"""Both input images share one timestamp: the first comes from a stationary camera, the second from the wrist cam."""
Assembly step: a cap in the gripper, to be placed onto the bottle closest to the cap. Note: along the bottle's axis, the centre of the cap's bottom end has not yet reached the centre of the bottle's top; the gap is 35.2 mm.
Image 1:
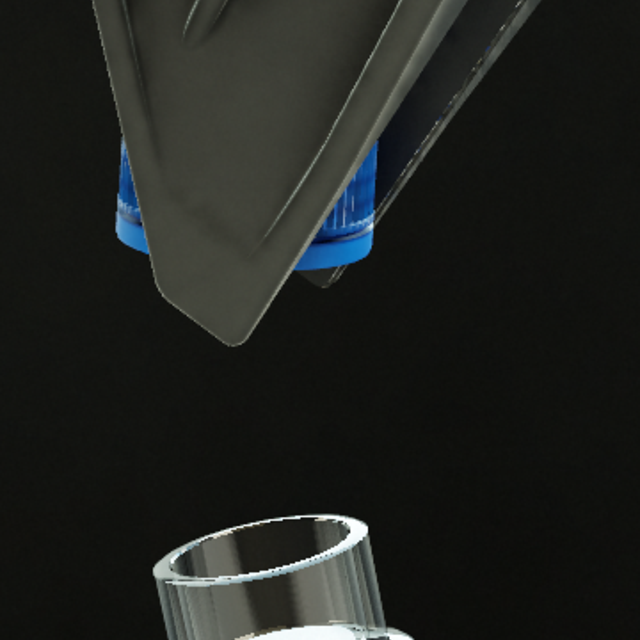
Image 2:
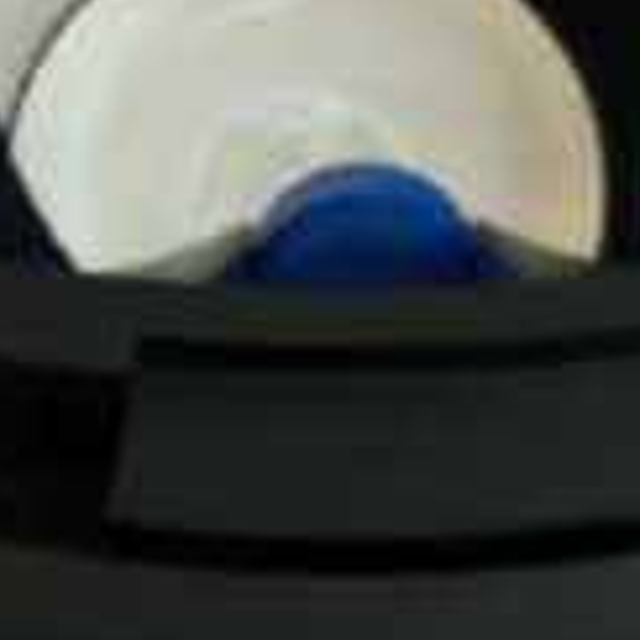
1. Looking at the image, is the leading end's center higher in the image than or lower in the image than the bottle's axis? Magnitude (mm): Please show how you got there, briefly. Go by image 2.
Leading end at (362, 257), bottle at (267, 239)
Gap along the axis ≈ 35.2 mm
Pushed straight on, it lands at (363, 233)
Its miss has a component of 5.3 px toward the top of the picture
Scale that way ≈ 5.14 px/mm
Offset = 5.3 / 5.14 = 1.0 mm
Answer: 1.0 mm higher
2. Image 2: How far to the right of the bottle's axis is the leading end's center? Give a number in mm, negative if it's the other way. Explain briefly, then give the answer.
Leading end at (362, 257), bottle at (267, 239)
Gap along the axis ≈ 35.2 mm
Pushed straight on, it lands at (363, 233)
Its miss has a component of 95.8 px to the right
Scale that way ≈ 5.62 px/mm
Offset = 95.8 / 5.62 = 17.0 mm
Answer: 17.0
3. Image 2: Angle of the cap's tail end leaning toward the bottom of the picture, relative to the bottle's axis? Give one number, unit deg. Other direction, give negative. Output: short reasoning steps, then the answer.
Leading end at (362, 257)
10 mm back along its center line: (363, 282)
If it were straight, that would be at (362, 265)
The difference has a component of 17.1 px toward the bottom of the picture
At about 6.63 px/mm, that's 17.1 / 6.63 = 2.6 mm
Its tail end leans asin(2.6 / 10) = 15° that way, so its leading end points toward the top of the picture
Answer: 15
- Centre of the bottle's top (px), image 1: (259, 546)
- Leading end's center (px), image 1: (244, 240)
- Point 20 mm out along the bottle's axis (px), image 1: (228, 389)
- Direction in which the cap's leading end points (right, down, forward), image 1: [-0.09, 0.96, 0.25]
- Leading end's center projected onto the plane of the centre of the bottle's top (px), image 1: (296, 505)
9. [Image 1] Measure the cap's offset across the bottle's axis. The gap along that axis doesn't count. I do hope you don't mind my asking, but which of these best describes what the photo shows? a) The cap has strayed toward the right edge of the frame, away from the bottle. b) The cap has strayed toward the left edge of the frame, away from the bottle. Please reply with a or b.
a
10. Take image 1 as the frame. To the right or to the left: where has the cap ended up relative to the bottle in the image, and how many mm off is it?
To the right, 5.5 mm
